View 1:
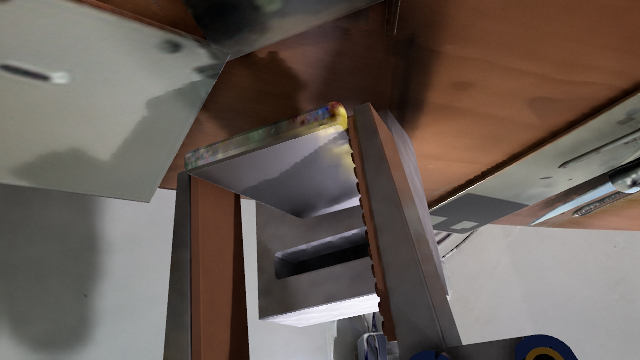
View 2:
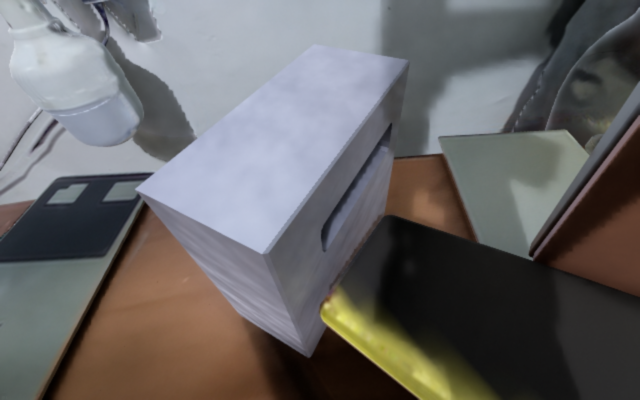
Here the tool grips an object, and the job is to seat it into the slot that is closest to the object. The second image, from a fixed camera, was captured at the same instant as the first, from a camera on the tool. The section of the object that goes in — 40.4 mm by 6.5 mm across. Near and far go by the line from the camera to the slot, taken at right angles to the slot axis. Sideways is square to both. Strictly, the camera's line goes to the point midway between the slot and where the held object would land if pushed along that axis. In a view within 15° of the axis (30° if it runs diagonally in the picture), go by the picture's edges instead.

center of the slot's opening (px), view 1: [320, 254]
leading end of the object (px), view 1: [344, 202]
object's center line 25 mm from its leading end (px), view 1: [318, 183]
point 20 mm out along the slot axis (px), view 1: [293, 241]
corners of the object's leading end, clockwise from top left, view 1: [301, 205], [387, 181], [390, 197], [303, 220]
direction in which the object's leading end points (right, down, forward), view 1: [0.39, 0.30, 0.87]
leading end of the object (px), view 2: [353, 260]
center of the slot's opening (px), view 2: [361, 181]
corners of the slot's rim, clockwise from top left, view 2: [393, 119], [388, 149], [323, 256], [320, 230]
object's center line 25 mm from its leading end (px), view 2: [439, 305]
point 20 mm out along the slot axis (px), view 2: [432, 206]
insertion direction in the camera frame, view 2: [-0.87, -0.34, 0.36]
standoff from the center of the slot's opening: 5 mm
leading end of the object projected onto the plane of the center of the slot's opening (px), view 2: [337, 253]
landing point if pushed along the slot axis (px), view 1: [349, 206]
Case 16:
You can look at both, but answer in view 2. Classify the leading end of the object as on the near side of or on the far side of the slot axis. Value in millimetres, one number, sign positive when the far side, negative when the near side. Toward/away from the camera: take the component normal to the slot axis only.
5
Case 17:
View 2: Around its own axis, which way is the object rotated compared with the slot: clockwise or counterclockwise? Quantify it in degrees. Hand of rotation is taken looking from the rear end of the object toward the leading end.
0°
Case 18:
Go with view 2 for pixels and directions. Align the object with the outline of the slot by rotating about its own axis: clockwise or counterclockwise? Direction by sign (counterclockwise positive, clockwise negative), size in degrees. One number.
0
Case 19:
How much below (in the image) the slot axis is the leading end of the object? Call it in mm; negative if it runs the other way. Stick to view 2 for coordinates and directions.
22
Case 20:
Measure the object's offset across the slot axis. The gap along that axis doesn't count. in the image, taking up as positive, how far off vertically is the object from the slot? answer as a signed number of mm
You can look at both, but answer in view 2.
-22 mm
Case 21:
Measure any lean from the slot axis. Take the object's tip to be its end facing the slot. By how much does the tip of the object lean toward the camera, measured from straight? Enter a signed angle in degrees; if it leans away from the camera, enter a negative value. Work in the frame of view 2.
-9°
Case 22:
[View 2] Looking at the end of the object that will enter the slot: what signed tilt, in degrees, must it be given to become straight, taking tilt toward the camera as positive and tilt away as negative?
9°
